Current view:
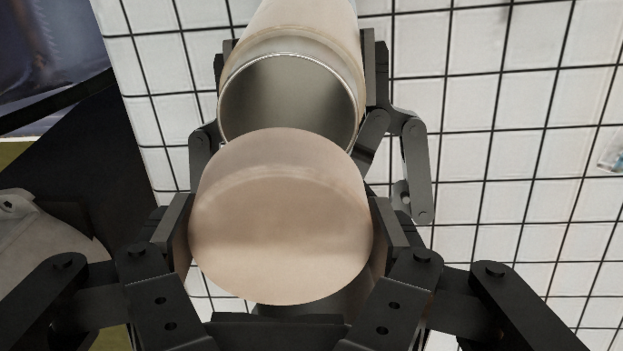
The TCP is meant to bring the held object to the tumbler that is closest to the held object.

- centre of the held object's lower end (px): (281, 199)
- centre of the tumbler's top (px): (286, 122)
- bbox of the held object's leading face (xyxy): [199, 126, 364, 259]
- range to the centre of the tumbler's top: 17.8 cm
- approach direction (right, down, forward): [0.09, -0.56, 0.82]
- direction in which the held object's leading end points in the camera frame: [0.01, -0.57, 0.82]
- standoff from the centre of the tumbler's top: 19 mm
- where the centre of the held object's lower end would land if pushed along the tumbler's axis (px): (286, 172)

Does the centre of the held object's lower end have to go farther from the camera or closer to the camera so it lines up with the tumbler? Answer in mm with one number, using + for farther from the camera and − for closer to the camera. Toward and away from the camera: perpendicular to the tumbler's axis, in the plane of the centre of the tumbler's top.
-23

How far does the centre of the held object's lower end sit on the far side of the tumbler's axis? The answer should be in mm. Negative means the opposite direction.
23

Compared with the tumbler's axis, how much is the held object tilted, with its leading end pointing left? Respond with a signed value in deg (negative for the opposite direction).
5.0
